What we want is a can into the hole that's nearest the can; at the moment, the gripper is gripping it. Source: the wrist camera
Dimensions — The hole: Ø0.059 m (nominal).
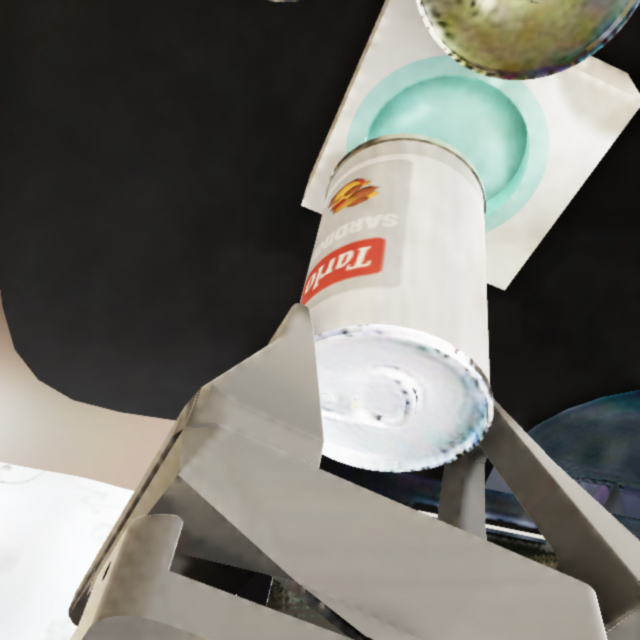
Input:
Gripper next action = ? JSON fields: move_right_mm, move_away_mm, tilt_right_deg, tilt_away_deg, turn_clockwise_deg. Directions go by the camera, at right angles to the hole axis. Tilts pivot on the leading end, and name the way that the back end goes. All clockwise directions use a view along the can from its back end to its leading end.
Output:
{"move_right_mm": 13.4, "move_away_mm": -3.5, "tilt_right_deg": 1, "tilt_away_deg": -5, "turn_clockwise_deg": 0}
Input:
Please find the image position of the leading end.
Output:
(404, 205)
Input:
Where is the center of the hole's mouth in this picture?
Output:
(444, 156)
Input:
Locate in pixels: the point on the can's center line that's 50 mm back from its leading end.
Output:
(393, 305)
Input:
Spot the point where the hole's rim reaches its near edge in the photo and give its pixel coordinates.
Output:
(449, 74)
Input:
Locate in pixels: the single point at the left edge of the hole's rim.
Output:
(363, 156)
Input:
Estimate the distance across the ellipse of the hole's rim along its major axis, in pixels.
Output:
167 px
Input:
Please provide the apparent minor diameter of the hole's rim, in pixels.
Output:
151 px
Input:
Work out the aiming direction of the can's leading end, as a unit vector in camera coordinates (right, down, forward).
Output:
[0.15, -0.69, 0.71]
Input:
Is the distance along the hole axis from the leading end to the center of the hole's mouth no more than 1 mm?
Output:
no
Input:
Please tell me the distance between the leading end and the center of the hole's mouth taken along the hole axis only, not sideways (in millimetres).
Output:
29.9 mm
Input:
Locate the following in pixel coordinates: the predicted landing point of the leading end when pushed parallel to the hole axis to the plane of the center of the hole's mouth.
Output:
(407, 165)
